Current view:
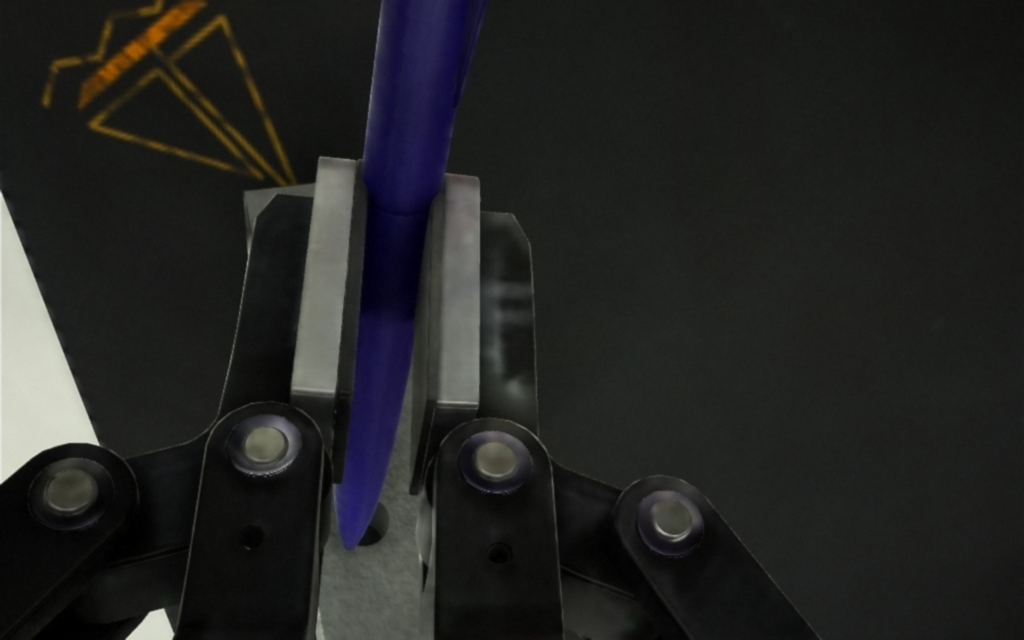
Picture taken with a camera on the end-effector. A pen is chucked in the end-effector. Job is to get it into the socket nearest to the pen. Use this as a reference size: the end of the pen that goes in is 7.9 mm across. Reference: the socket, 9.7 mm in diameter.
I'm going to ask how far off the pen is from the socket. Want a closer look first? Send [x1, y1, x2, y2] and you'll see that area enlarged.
[250, 420, 440, 610]
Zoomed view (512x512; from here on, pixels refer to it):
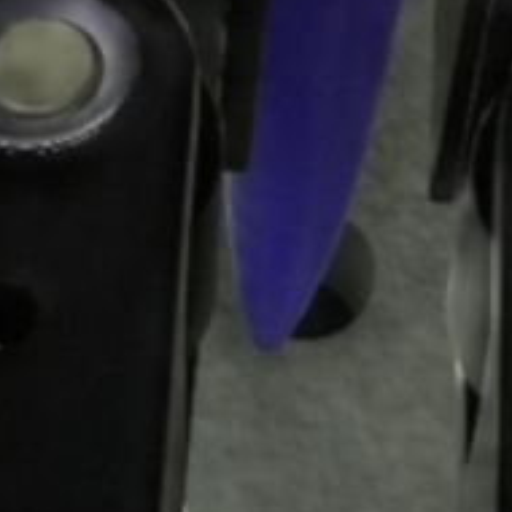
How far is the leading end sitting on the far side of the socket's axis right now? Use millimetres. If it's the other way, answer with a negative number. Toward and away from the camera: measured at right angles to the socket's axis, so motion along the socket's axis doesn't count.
-5.8
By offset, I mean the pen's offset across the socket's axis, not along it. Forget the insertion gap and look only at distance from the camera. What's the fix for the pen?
Move it away from the camera.
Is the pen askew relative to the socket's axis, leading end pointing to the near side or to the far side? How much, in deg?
Near side, 14°
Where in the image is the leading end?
(268, 336)
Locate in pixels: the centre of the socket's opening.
(306, 272)
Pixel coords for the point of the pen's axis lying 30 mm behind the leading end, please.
(305, 84)
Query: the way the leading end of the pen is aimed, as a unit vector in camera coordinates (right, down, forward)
[-0.18, 0.67, 0.72]
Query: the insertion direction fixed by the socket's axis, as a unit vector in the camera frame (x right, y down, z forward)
[-0.17, 0.47, 0.87]
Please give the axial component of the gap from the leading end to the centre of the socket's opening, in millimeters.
3.0 mm
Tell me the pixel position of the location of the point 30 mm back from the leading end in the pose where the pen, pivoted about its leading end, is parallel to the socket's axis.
(289, 193)
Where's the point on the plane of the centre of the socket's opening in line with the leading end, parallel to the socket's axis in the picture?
(266, 348)
